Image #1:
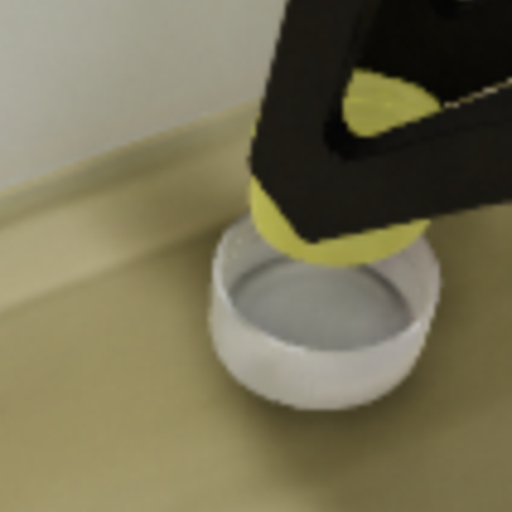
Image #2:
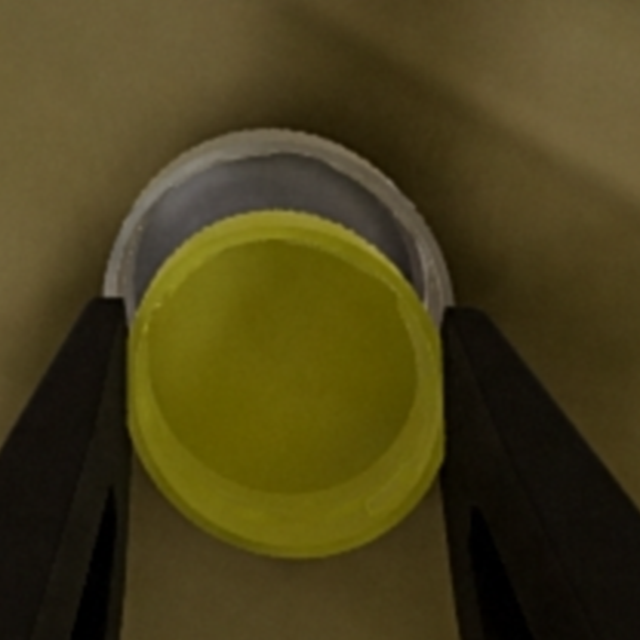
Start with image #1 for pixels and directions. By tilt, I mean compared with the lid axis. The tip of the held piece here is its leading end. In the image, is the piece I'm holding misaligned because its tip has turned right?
Yes

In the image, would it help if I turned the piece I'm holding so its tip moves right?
No

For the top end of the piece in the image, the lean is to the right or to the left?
left
